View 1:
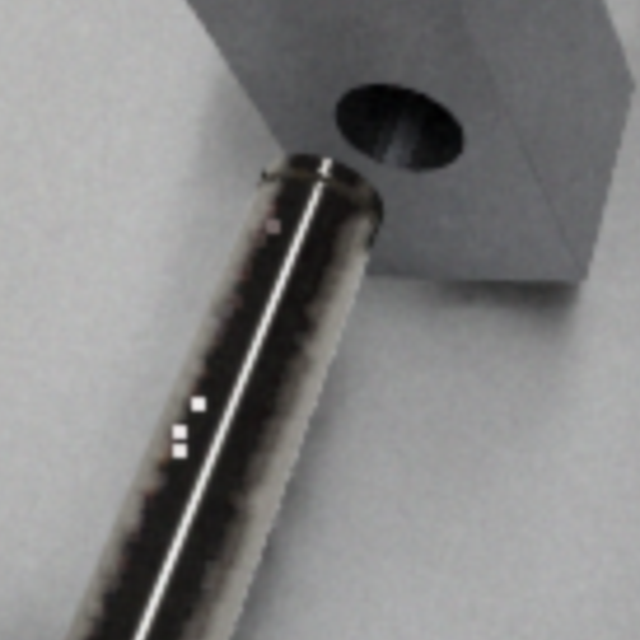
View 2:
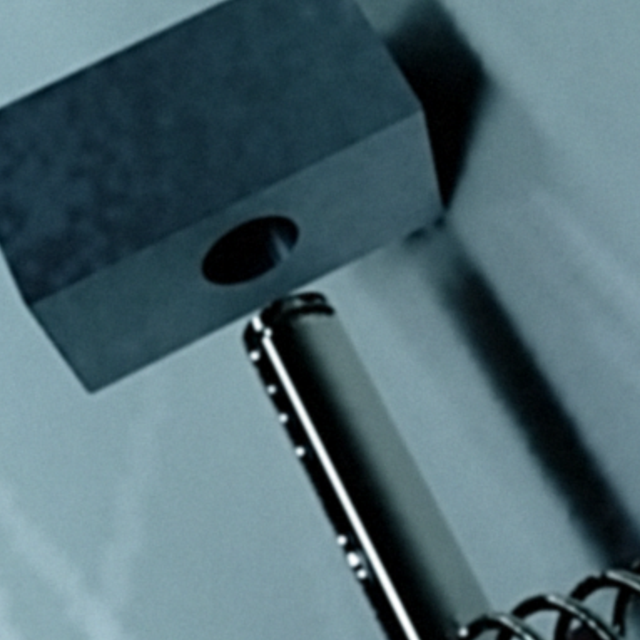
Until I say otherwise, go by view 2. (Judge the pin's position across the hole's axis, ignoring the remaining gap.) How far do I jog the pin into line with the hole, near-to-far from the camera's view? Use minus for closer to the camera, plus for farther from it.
-5 mm
